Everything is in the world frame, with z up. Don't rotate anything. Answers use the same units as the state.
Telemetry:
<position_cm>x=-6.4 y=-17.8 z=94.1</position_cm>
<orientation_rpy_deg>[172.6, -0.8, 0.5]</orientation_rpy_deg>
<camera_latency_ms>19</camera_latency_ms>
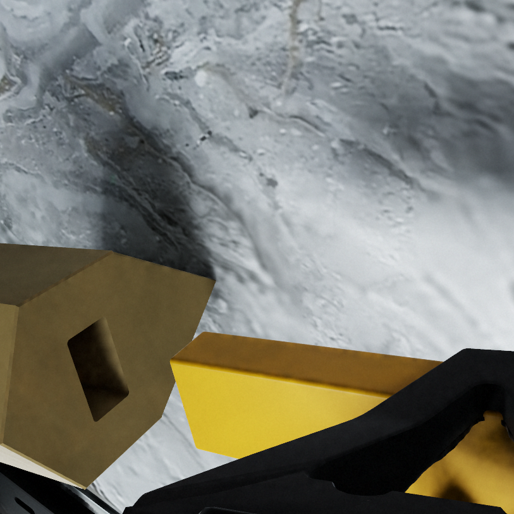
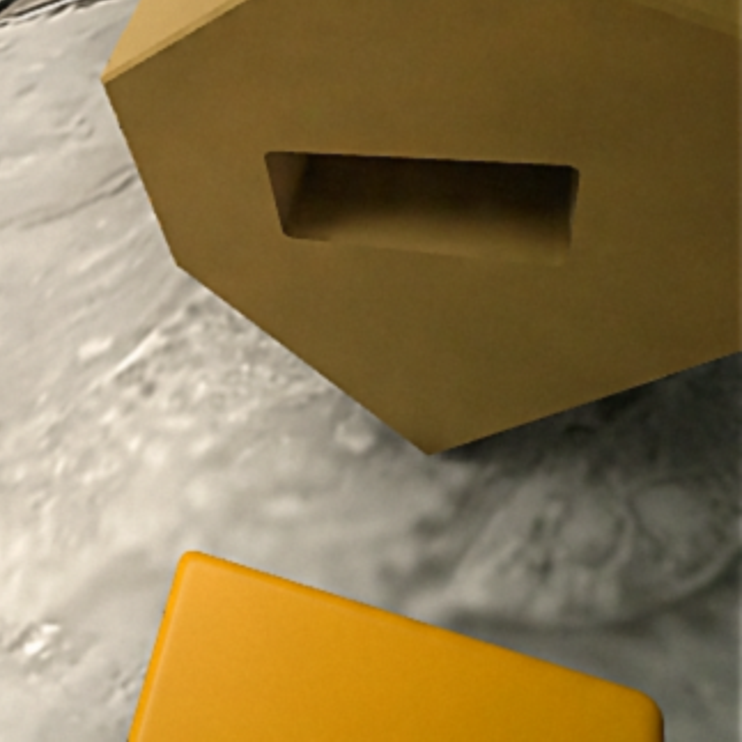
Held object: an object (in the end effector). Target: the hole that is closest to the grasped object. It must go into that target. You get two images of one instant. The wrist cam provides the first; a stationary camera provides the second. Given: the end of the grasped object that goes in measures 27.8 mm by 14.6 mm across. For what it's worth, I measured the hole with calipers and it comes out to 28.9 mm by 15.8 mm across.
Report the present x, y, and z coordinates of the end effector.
x=-6.4 y=-17.8 z=94.1
